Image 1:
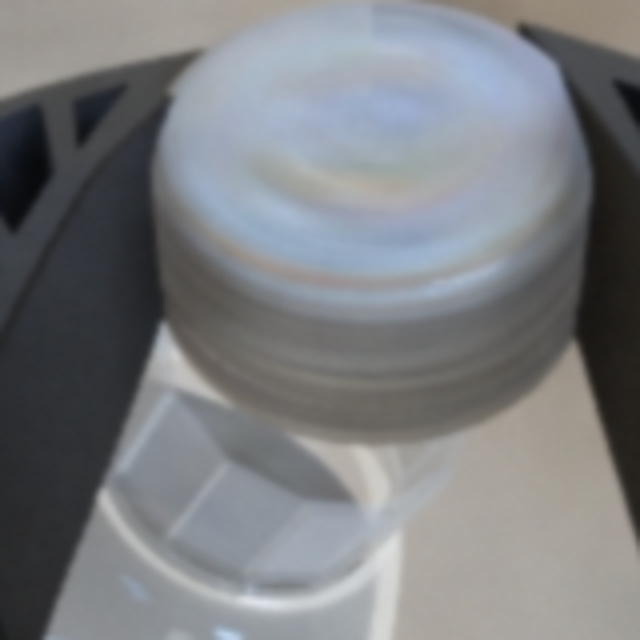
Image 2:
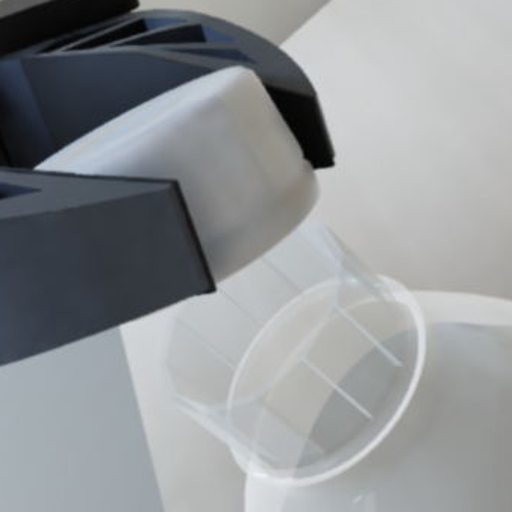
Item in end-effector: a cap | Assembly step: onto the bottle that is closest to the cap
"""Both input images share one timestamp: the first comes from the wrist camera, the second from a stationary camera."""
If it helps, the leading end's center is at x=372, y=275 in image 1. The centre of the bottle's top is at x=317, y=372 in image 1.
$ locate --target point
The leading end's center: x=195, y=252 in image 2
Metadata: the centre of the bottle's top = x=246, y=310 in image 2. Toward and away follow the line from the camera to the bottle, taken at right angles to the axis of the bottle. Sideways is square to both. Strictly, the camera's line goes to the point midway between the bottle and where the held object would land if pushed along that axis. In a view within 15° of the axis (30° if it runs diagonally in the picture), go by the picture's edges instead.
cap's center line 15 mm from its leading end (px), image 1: x=373, y=168
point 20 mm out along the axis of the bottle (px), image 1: x=402, y=256
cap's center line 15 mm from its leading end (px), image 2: x=146, y=161
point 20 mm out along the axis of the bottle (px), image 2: x=159, y=234
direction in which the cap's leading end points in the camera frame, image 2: [0.46, 0.87, 0.20]
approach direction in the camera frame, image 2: [0.64, 0.60, 0.48]
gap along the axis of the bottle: 14 mm
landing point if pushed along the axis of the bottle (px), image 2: x=257, y=306
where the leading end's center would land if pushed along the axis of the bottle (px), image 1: x=313, y=357
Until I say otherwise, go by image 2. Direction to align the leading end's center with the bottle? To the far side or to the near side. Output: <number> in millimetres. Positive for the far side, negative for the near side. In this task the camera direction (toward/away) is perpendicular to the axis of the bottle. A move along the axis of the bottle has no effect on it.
1
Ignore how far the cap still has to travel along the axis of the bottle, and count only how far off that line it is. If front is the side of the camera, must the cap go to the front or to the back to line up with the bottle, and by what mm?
To the back, 1 mm.
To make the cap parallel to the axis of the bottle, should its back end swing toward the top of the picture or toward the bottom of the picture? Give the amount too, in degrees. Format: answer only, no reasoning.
20 degrees down
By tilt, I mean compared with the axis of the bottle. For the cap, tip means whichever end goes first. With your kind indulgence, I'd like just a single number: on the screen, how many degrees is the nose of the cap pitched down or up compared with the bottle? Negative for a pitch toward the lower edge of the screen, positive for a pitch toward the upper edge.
-20°
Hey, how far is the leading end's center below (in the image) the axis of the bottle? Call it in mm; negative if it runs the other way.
-1
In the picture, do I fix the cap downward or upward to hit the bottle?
Fix it downward in the picture.
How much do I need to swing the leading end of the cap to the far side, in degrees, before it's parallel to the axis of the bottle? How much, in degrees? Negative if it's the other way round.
16
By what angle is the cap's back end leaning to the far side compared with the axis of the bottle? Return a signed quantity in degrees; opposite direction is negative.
16
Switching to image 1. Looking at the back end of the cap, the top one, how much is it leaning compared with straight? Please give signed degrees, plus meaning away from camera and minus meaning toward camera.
-13°
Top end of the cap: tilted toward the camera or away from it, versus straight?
Toward
